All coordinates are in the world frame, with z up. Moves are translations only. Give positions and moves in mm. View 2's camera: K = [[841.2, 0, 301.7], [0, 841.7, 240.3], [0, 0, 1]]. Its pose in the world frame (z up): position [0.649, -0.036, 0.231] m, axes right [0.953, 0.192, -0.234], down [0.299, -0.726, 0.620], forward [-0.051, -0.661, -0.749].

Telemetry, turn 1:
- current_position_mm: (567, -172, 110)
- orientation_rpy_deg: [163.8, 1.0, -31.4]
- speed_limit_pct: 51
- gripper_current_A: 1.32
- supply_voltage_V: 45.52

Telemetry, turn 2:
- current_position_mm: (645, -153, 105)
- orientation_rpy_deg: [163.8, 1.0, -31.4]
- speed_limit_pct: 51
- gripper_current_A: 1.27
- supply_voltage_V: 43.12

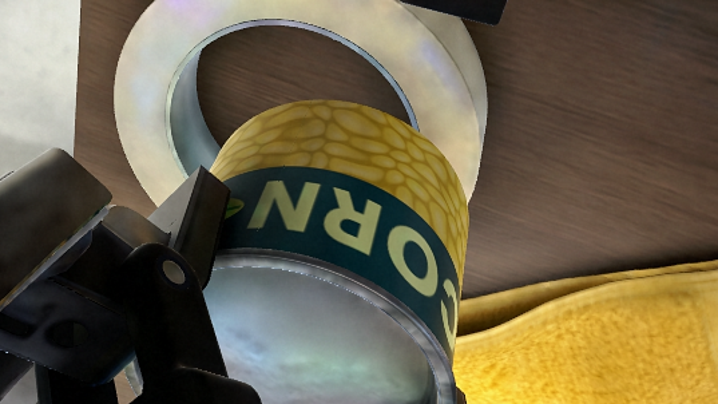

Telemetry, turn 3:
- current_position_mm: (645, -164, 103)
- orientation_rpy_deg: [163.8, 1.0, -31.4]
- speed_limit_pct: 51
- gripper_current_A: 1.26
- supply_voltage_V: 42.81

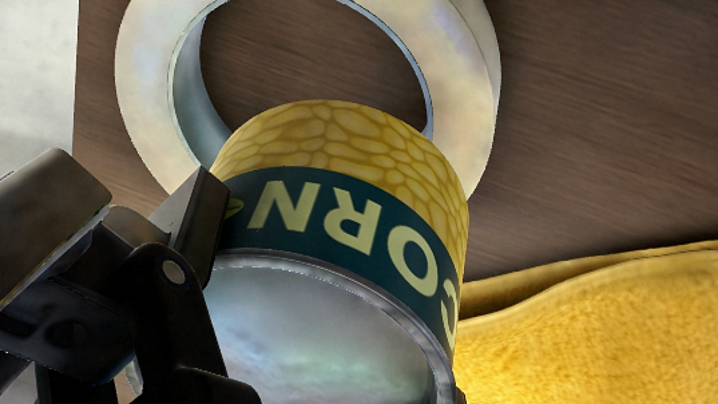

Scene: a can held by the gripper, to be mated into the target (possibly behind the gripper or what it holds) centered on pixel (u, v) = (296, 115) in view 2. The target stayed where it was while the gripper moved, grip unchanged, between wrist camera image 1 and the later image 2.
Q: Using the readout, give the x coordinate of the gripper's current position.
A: 645
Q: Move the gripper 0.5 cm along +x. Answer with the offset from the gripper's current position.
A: (5, 0, 0)
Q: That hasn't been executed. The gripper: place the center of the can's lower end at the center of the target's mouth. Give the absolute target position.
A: (624, -171, 56)
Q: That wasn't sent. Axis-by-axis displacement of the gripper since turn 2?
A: (0, -11, -2)
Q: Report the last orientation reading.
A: [163.8, 1.0, -31.4]
